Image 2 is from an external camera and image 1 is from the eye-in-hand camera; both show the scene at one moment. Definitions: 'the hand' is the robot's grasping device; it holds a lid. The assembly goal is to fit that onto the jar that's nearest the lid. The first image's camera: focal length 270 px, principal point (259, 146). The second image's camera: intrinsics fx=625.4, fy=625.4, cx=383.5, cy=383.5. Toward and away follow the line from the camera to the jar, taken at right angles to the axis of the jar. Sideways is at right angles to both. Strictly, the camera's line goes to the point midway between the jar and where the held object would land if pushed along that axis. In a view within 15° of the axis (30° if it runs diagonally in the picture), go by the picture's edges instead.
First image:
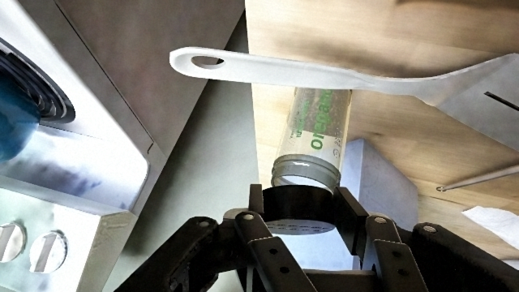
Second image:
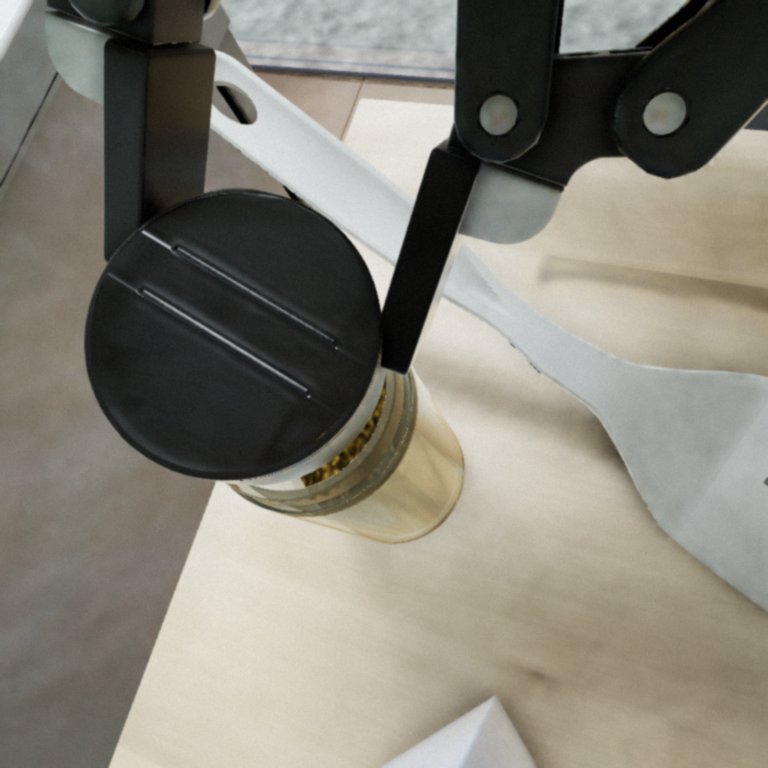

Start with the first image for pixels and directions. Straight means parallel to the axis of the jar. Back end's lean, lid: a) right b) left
a
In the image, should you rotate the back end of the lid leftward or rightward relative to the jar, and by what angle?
Leftward, 14.1°
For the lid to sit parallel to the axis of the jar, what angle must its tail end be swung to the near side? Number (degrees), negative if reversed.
4.0
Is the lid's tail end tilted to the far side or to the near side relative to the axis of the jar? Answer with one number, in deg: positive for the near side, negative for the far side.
-4.0
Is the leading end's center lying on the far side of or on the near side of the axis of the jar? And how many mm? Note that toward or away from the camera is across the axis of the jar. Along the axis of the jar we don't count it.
3.6 mm to the near side
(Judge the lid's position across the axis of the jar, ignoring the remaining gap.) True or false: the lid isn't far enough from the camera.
True
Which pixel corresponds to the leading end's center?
(293, 197)
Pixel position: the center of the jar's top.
(302, 190)
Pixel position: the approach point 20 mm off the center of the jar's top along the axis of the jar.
(296, 219)
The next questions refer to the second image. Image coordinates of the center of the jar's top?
(288, 389)
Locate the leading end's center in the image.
(259, 355)
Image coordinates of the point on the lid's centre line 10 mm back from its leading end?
(245, 342)
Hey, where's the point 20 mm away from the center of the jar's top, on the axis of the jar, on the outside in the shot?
(242, 354)
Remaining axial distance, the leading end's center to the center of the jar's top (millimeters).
7.6 mm
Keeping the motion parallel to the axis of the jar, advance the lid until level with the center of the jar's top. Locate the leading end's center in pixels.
(275, 368)
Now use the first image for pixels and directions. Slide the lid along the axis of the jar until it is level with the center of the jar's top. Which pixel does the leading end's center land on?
(296, 186)
